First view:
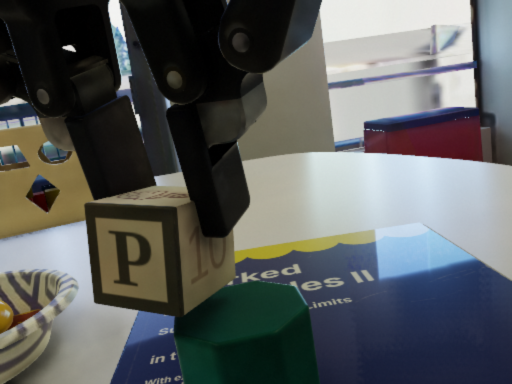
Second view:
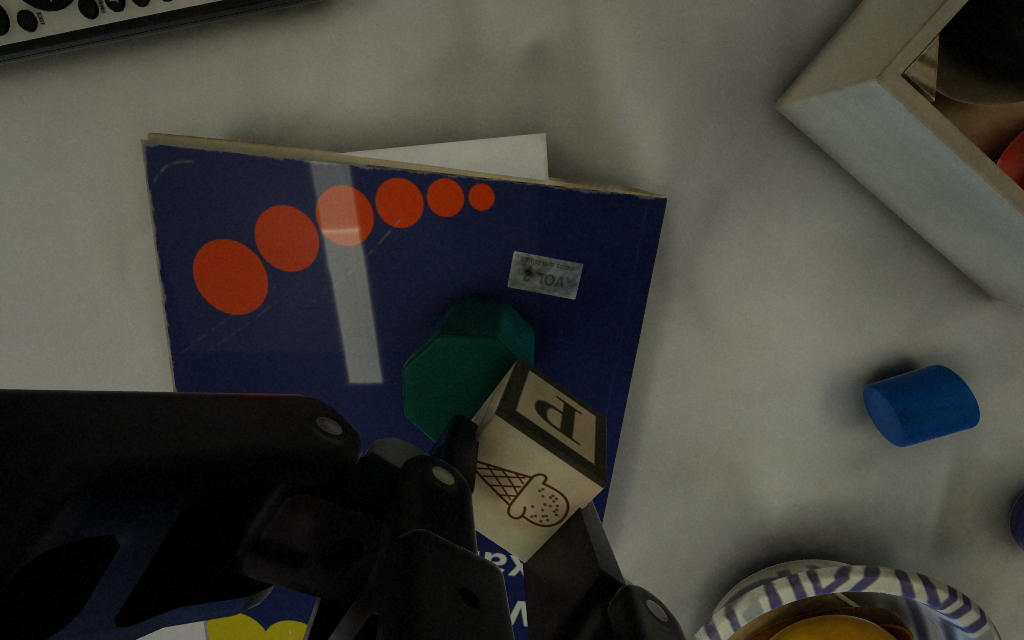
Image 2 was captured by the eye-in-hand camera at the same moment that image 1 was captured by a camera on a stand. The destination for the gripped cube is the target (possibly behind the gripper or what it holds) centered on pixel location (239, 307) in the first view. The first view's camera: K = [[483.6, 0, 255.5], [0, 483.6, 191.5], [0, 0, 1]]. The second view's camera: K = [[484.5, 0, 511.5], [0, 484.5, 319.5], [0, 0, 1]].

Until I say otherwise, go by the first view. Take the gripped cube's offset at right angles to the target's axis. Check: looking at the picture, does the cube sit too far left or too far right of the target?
Too far left

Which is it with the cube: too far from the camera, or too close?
Too far from the camera, 5 mm.

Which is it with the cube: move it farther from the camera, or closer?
Move it closer to the camera, 5 mm.

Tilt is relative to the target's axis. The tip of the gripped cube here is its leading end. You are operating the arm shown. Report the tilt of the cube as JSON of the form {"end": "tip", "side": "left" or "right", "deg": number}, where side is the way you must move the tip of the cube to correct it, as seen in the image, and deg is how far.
{"end": "tip", "side": "right", "deg": 6.5}
